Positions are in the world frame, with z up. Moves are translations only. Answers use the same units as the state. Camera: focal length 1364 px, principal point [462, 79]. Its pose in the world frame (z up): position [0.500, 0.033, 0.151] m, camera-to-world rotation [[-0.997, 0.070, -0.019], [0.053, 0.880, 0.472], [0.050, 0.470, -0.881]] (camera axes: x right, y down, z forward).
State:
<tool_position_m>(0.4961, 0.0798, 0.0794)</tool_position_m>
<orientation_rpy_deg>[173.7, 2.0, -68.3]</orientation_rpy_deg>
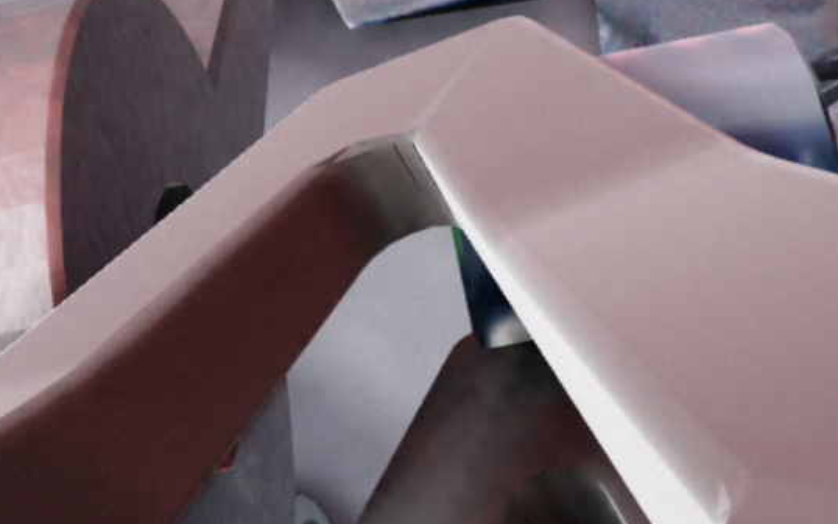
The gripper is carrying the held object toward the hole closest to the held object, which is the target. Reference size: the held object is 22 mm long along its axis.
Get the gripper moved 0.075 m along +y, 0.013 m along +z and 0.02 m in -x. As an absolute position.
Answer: (0.4761, 0.1548, 0.0924)

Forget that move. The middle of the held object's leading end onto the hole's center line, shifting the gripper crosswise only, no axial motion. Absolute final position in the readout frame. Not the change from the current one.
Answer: (0.4950, 0.0869, 0.0751)
